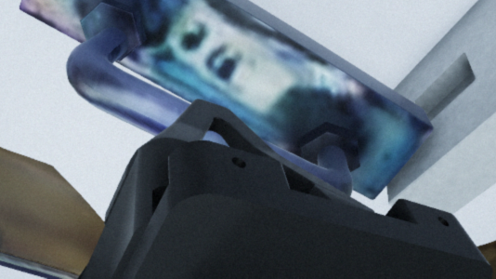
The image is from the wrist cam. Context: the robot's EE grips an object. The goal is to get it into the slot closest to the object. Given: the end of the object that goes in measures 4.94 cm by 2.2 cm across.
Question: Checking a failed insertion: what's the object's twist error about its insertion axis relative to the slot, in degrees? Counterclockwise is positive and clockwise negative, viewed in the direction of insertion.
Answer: 13°
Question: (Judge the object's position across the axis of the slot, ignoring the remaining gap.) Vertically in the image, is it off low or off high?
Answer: Low
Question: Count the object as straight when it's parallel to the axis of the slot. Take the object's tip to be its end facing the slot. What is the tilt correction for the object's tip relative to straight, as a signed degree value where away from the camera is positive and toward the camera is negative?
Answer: +5°
